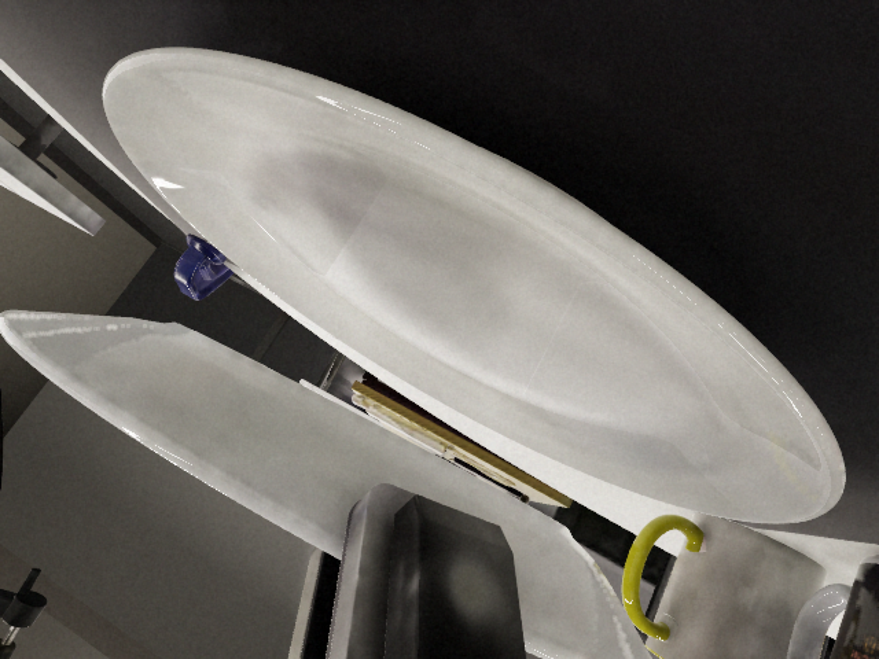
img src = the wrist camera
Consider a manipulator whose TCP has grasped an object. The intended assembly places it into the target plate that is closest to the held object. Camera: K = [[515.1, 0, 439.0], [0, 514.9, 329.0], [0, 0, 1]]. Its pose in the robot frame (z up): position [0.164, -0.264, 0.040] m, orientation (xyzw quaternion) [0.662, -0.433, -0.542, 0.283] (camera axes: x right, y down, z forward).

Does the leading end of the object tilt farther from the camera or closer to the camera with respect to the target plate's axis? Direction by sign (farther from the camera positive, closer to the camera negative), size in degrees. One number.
-1
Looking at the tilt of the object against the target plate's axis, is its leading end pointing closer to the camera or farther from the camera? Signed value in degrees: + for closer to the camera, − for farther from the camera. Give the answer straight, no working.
1
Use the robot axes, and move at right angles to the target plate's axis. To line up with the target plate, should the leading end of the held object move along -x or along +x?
-x
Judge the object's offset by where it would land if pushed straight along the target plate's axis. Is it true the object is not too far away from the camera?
Yes
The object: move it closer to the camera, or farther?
Farther
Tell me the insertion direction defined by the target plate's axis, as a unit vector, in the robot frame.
[0.00, 0.00, -1.00]
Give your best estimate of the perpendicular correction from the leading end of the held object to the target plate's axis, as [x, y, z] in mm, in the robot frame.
[-16.9, 1.5, 0.0]
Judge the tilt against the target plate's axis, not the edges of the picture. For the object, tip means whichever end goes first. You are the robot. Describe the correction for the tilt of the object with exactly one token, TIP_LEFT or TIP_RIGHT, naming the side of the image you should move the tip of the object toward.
TIP_RIGHT
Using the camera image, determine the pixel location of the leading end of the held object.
(372, 427)
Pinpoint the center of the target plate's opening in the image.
(425, 338)
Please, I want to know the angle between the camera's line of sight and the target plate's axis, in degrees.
77
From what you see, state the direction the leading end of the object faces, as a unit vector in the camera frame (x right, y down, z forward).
[0.45, -0.86, 0.24]
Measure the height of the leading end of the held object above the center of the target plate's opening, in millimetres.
38
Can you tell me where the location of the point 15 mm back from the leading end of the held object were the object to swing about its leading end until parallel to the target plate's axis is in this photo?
(348, 470)
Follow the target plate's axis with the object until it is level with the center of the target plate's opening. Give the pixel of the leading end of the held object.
(429, 327)
